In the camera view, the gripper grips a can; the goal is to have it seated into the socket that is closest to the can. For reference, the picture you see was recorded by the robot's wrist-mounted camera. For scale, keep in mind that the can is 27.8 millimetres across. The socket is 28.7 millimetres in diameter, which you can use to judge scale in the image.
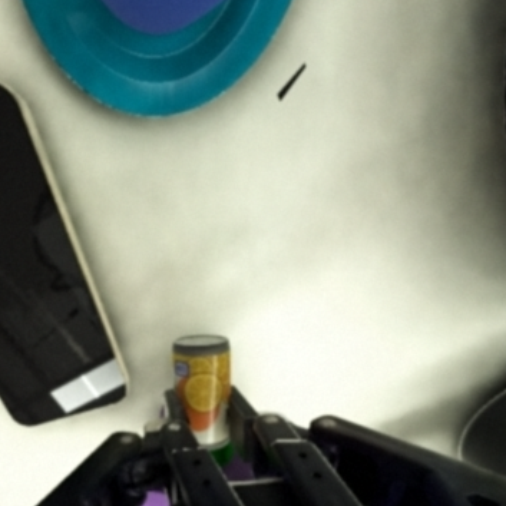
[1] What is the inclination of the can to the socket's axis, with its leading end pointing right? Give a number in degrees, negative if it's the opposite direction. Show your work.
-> Leading end at (202, 437)
50 mm back along its center line: (200, 341)
If it were straight, that would be at (208, 349)
The difference has a component of 8.6 px left
At about 2.24 px/mm, that's 8.6 / 2.24 = 3.8 mm
Its back end leans asin(3.8 / 50) = 4° that way, so its leading end points right
Answer: 4
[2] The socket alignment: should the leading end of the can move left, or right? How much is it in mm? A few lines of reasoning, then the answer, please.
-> Leading end at (202, 437), socket at (201, 447)
Gap along the axis ≈ 6.6 mm
Pushed straight in, it lands at (202, 447)
Its miss has a component of 0.3 px right
Scale that way ≈ 1.95 px/mm
Offset = 0.3 / 1.95 = 0.2 mm
Answer: 0.2 mm left
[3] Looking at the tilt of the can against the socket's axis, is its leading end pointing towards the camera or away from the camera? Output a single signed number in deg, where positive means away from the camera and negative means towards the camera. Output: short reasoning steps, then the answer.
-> If it were straight, the can would be seen about 50° from end-on
It's seen about 62° from end-on
Its back end leans 62 - 50 = 12° away from the camera, so its leading end points towards the camera
Answer: -12
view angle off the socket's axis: 48°
